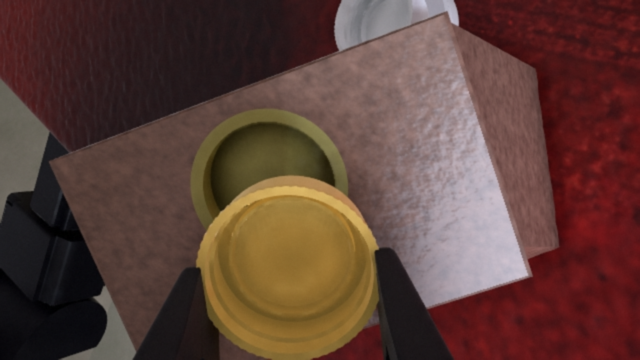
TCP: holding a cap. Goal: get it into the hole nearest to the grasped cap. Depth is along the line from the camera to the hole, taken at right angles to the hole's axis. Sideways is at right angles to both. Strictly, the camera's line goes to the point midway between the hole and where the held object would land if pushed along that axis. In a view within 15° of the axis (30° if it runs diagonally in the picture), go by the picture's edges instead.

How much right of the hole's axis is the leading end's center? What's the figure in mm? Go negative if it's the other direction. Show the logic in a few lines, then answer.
Leading end at (292, 250), hole at (268, 188)
Gap along the axis ≈ 34.6 mm
Pushed straight in, it lands at (308, 203)
Its miss has a component of 42.8 px right
Scale that way ≈ 4.12 px/mm
Offset = 42.8 / 4.12 = 10.4 mm
Final answer: 10.4
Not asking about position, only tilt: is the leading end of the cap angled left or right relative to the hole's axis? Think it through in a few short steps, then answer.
Leading end at (292, 250)
10 mm back along its center line: (290, 270)
If it were straight, that would be at (286, 269)
The difference has a component of 3.6 px right
At about 5.72 px/mm, that's 3.6 / 5.72 = 0.6 mm
Its tail end leans asin(0.6 / 10) = 3° that way, so its leading end points left
Final answer: left
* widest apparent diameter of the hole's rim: 134 px
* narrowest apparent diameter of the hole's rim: 128 px
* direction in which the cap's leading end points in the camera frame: [0.01, -0.24, 0.97]
